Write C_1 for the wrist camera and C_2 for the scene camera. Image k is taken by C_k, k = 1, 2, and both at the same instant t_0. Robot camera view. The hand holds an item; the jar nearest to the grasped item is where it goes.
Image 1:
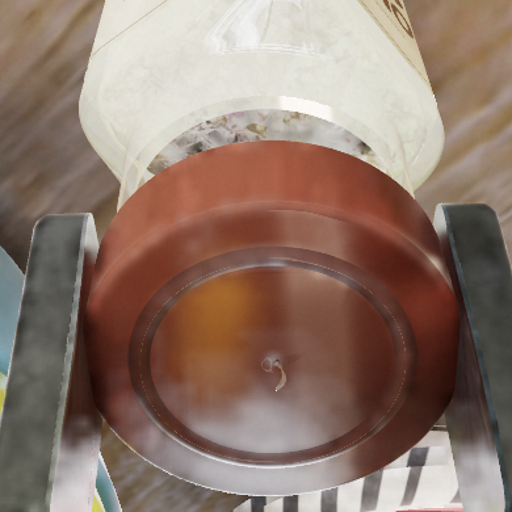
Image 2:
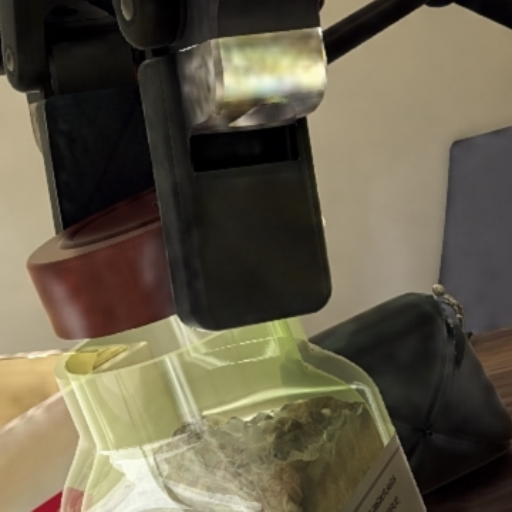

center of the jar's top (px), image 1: (265, 223)
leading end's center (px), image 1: (269, 290)
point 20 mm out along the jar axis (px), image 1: (270, 338)
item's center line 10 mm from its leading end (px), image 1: (271, 348)
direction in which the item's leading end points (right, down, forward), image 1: [0.01, -0.43, 0.90]
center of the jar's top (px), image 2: (167, 325)
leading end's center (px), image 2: (188, 276)
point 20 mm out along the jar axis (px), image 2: (119, 206)
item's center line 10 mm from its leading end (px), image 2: (163, 218)
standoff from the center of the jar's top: 5.4 mm
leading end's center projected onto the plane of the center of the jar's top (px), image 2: (201, 307)
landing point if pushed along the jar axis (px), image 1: (268, 261)
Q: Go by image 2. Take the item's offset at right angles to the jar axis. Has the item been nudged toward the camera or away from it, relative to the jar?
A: Away from it
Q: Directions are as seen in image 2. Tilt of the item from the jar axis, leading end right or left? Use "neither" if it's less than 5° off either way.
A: neither
